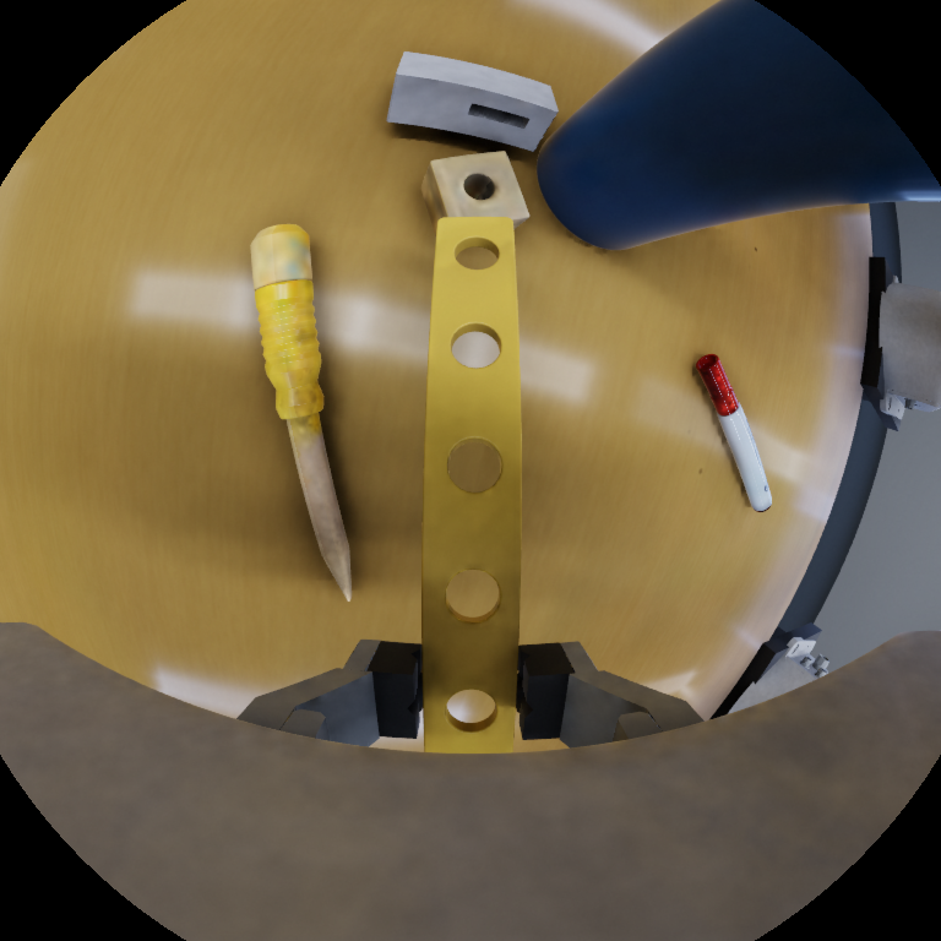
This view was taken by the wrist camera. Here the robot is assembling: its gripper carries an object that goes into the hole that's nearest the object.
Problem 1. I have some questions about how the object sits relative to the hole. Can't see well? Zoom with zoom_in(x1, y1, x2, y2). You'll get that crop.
zoom_in(270, 60, 730, 520)
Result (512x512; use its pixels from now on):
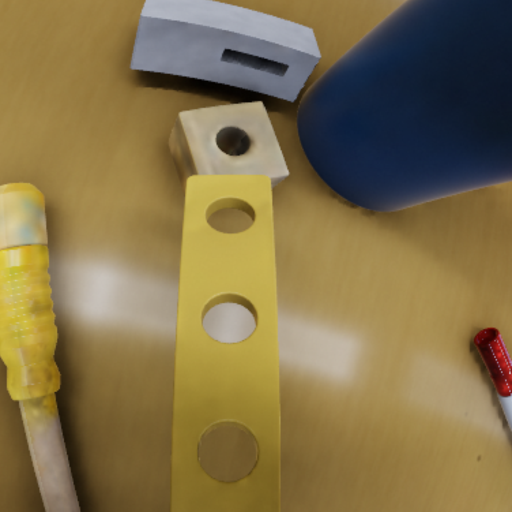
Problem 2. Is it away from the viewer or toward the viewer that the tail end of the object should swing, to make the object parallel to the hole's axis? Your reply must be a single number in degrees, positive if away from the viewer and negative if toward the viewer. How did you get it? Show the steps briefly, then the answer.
If it were straight, the object would be seen about 46° from end-on
It's seen about 45° from end-on
Its tail end leans 46 - 45 = 1° toward the viewer, so its leading end points away from the viewer
Answer: 1
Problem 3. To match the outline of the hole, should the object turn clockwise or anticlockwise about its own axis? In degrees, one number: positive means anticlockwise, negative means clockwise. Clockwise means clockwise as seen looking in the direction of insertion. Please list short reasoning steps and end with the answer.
Across its leading end, its midline runs from [189, 178] to [269, 180]
Matched to the hole, that would run from [190, 171] to [266, 187]
So it's rolled about 16° anticlockwise
Answer: -16
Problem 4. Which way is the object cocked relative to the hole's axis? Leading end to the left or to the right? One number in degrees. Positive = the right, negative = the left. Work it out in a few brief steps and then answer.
Leading end at [229, 178]
50 mm back along its center line: [226, 339]
If it were straight, that would be at [230, 341]
The difference has a component of 3.7 px to the left
At about 4.44 px/mm, that's 3.7 / 4.44 = 0.8 mm
Its tail end leans asin(0.8 / 50) = 1° that way, so its leading end points to the right
Answer: 1
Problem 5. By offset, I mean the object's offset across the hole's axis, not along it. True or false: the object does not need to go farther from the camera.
True
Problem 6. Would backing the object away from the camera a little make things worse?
Yes
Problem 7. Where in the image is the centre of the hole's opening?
[254, 62]
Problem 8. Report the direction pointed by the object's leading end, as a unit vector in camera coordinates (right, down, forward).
[0.02, -0.99, 0.12]
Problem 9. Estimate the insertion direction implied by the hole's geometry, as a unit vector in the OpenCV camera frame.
[0.00, -0.99, 0.10]
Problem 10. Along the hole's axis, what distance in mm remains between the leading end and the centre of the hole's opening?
61.1 mm
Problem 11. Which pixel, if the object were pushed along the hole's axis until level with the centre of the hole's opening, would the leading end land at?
[228, 69]
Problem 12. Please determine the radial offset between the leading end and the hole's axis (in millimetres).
9.8 mm
